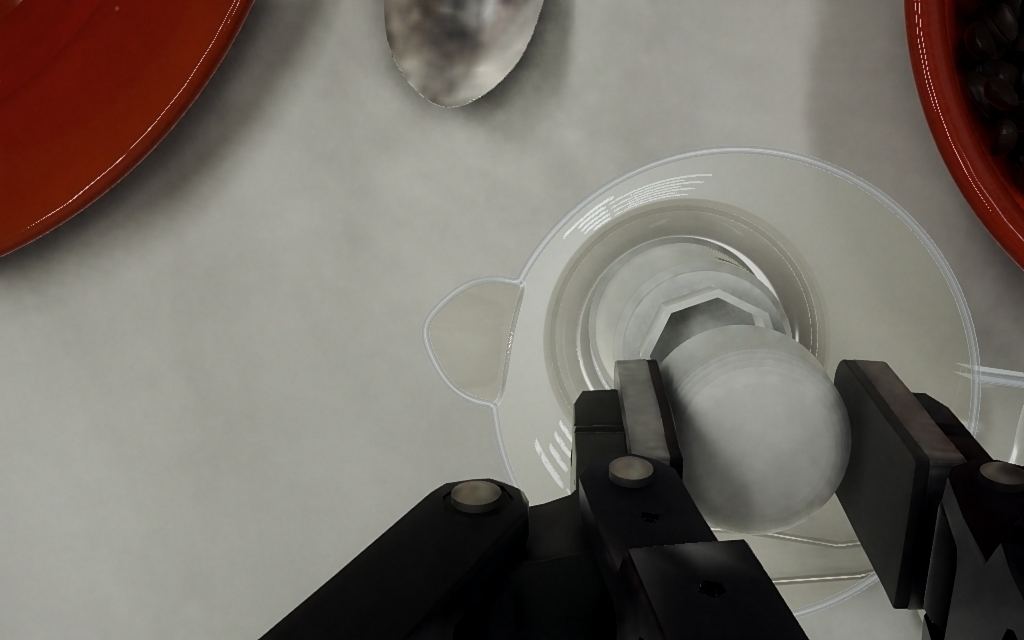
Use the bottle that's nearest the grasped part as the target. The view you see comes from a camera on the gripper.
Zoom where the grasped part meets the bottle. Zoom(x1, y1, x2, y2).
zoom(520, 230, 870, 580)
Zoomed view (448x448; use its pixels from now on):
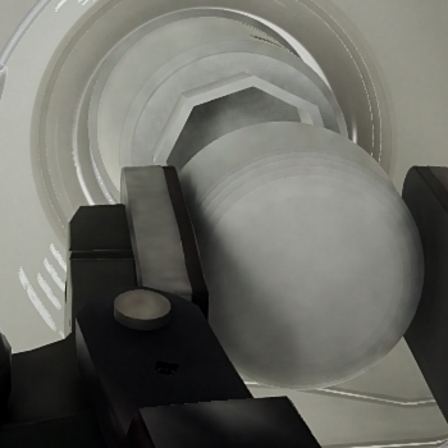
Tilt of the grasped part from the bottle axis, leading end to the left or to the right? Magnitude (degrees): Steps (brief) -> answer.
Leading end at x=280, y=246
10 mm back along its center line: x=295, y=266
If it were straight, that would be at x=293, y=262
The difference has a component of 3.0 px to the right
At about 8.47 px/mm, that's 3.0 / 8.47 = 0.4 mm
Its rear end leans asin(0.4 / 10) = 2° that way, so its leading end points to the left
Final answer: 2° left
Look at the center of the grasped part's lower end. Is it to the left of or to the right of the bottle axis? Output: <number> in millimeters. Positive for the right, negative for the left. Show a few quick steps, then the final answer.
Leading end at x=280, y=246, bottle at x=246, y=166
Gap along the axis ≈ 25.3 mm
Pushed straight on, it lands at x=253, y=214
Its miss has a component of 7.5 px to the right
Scale that way ≈ 6.94 px/mm
Offset = 7.5 / 6.94 = 1.1 mm
Final answer: 1.1
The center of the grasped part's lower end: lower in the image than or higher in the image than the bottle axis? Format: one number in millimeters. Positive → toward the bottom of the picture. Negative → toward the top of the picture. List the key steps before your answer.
Leading end at x=280, y=246, bottle at x=246, y=166
Gap along the axis ≈ 25.3 mm
Pushed straight on, it lands at x=253, y=214
Its miss has a component of 47.9 px toward the bottom of the picture
Scale that way ≈ 6.81 px/mm
Offset = 47.9 / 6.81 = 7.0 mm
Final answer: 7.0
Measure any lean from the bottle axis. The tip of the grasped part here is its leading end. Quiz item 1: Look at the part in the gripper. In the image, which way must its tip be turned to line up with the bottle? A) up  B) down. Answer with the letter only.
B
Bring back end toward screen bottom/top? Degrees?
Toward screen top, 3°
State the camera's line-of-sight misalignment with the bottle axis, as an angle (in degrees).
10
